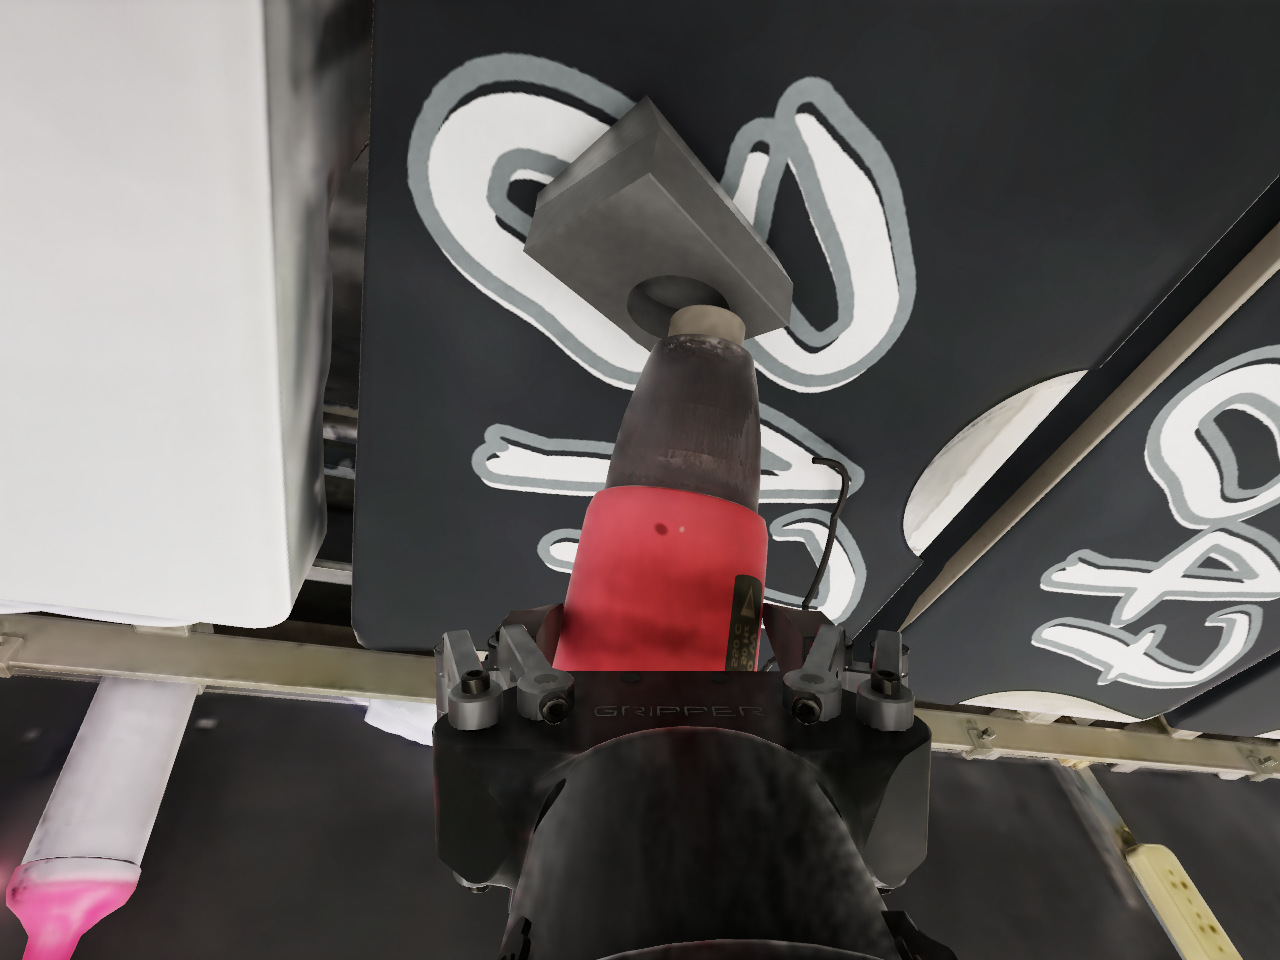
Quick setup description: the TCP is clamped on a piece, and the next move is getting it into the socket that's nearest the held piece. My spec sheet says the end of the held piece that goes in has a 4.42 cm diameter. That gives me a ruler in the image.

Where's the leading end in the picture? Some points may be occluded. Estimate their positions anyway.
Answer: x=708, y=324
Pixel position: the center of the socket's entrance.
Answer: x=677, y=311
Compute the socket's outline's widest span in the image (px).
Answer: 105 px
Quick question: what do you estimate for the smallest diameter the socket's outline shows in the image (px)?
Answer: 66 px
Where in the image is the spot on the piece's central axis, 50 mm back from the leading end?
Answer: x=690, y=434
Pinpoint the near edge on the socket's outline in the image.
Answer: x=682, y=276
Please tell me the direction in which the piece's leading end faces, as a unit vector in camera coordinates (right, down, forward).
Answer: [0.17, -0.96, 0.24]
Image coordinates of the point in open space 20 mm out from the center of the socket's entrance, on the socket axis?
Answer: x=671, y=349
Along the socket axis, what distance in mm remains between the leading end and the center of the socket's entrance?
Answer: 10 mm
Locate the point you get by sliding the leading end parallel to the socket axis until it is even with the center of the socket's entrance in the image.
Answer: x=711, y=304
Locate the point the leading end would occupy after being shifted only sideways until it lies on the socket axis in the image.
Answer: x=674, y=330
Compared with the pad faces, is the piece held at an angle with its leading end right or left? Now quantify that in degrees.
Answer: Right, 10°
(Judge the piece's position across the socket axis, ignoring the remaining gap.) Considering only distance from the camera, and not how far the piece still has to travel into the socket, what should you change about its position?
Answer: Move it farther from the camera
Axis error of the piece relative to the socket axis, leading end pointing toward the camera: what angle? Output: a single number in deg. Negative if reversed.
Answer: 7
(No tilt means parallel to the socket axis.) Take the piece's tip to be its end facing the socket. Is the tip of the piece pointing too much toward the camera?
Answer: Yes
